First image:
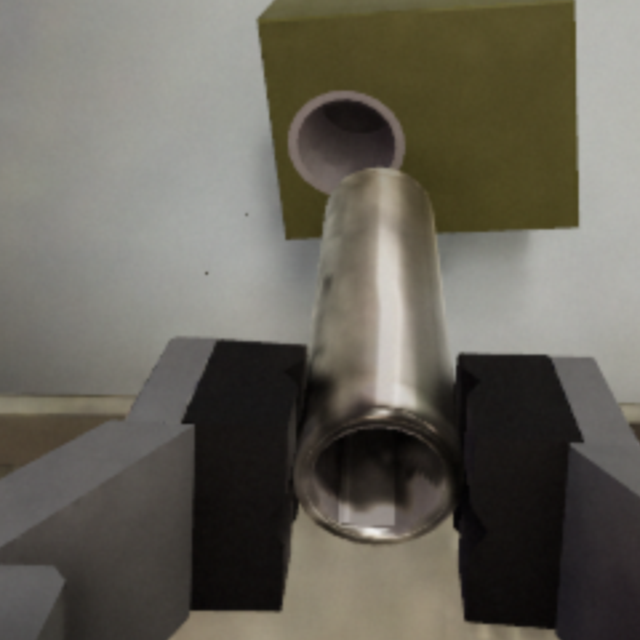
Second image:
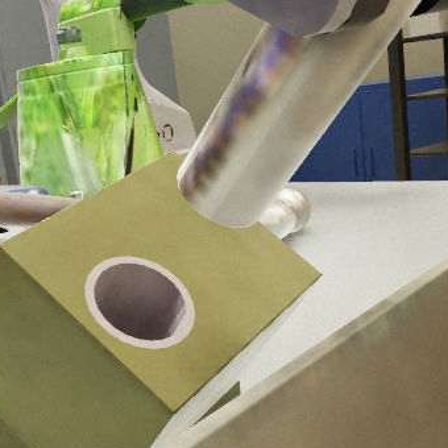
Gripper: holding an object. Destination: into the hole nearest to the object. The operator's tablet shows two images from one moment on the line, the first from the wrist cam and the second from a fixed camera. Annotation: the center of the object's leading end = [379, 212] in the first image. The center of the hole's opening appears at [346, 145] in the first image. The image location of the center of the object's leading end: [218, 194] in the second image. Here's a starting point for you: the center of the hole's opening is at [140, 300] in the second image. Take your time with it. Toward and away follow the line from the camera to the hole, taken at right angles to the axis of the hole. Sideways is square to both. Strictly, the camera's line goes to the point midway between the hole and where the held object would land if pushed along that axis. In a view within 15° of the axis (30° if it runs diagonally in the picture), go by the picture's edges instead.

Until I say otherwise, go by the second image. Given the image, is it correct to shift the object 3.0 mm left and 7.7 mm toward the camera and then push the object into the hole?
No. Swing the object's tail end 3.0 degrees left and 2.9 degrees toward the camera, pivoting on its leading end. Then make that move, and slide it straight in.
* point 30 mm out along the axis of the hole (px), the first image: [324, 225]
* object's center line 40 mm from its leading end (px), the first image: [378, 406]
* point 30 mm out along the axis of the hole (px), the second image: [200, 191]
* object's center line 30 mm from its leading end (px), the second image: [310, 56]
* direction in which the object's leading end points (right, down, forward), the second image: [-0.39, 0.64, 0.67]
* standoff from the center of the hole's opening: 25.7 mm
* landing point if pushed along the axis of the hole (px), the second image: [167, 284]
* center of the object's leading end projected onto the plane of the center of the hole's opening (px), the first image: [388, 145]
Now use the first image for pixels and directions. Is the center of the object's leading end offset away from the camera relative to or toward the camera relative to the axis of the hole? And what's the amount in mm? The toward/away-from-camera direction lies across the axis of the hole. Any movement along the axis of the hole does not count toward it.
toward, 1.7 mm
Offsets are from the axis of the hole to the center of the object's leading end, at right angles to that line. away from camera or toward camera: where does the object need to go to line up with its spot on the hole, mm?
away from camera, 1.7 mm
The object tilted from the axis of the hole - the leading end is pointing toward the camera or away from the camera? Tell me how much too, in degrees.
toward, 0.9 degrees
